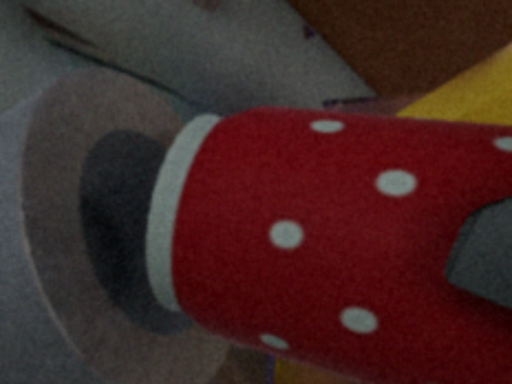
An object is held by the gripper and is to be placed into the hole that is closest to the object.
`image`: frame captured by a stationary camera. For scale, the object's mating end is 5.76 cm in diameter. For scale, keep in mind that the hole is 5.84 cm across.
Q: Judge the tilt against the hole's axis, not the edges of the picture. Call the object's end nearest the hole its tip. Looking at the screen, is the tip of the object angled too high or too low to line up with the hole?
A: Too high

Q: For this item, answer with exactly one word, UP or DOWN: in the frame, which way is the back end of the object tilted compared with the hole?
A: DOWN

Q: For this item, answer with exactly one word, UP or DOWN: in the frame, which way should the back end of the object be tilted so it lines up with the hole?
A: UP

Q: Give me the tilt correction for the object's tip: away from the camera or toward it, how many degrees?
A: Away from the camera, 2°
